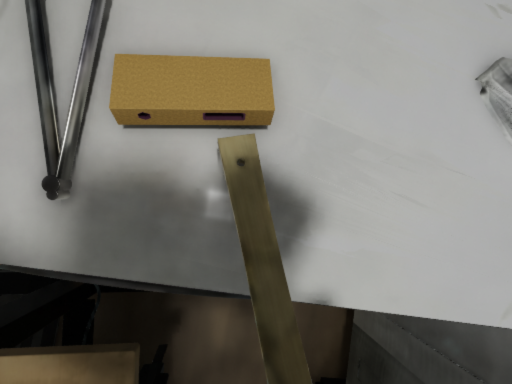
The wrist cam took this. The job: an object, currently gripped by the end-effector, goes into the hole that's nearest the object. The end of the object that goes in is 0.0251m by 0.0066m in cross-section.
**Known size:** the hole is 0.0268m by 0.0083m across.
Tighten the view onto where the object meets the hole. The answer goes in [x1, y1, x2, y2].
[140, 40, 370, 270]
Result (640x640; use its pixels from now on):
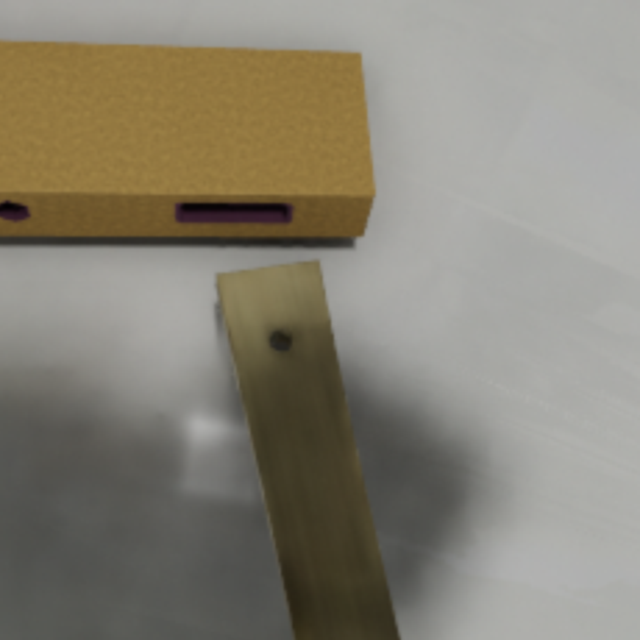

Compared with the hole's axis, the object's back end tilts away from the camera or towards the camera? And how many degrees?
towards, 3.9 deg

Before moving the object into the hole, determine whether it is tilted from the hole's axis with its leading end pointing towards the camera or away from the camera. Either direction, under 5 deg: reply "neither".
neither

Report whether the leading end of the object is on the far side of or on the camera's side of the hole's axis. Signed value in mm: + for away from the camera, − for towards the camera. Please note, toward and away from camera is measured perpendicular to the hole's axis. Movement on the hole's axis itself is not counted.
-3.9

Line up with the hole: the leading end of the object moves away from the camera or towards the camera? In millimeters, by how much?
away, 3.9 mm

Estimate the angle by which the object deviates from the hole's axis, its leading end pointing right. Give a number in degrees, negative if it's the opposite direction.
-8.1
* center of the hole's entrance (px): (234, 213)
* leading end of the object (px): (267, 270)
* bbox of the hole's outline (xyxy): [179, 202, 289, 222]
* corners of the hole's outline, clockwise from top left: (179, 202), (289, 203), (286, 222), (180, 222)
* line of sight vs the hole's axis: 56.4 deg
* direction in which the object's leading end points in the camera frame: [-0.21, -0.90, 0.39]
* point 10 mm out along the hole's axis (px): (235, 248)
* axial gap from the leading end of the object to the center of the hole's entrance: 18.7 mm
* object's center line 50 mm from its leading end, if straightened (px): (277, 473)
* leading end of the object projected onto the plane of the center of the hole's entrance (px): (263, 203)
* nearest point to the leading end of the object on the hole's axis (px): (237, 280)
